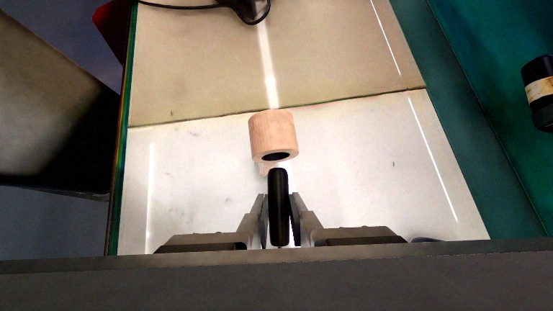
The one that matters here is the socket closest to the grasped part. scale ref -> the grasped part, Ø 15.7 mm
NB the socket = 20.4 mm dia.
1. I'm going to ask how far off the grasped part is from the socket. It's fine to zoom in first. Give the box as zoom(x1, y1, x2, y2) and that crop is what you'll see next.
zoom(230, 150, 350, 270)
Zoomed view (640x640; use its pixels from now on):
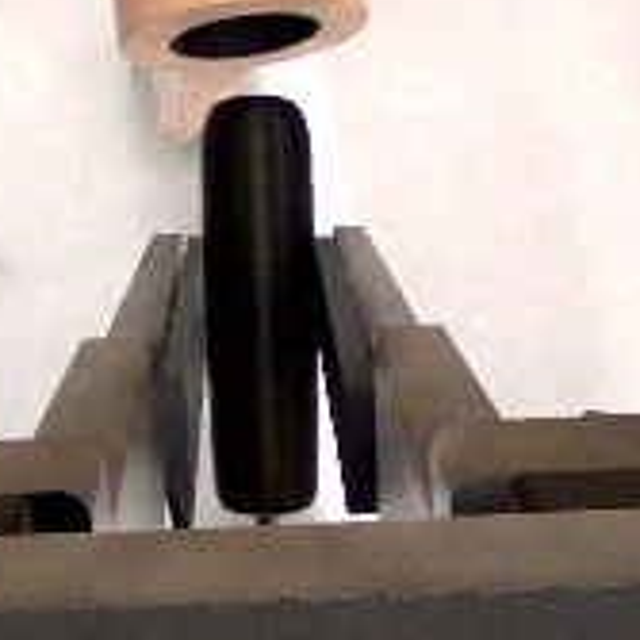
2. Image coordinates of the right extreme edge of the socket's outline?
[316, 27]
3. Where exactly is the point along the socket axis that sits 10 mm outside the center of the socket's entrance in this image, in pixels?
[255, 104]
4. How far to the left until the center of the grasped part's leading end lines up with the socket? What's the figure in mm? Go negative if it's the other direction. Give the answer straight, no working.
0
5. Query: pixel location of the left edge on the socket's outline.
[174, 48]
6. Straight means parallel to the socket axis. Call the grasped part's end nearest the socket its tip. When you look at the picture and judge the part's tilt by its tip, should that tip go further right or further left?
The tip should go further left.
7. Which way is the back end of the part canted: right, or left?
It's canted left.
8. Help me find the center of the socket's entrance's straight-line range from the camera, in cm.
14.5 cm
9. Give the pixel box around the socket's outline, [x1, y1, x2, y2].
[174, 14, 316, 58]
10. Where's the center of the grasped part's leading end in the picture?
[254, 100]
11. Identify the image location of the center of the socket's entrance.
[245, 37]
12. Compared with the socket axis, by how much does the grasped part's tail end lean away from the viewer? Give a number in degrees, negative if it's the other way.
+1
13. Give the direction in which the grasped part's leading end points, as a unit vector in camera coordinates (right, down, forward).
[-0.03, -0.96, 0.27]
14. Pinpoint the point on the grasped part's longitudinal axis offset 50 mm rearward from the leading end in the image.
[266, 482]
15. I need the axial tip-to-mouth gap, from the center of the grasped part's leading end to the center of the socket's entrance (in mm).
9 mm
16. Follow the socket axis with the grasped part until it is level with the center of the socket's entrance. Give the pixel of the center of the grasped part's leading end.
[245, 37]
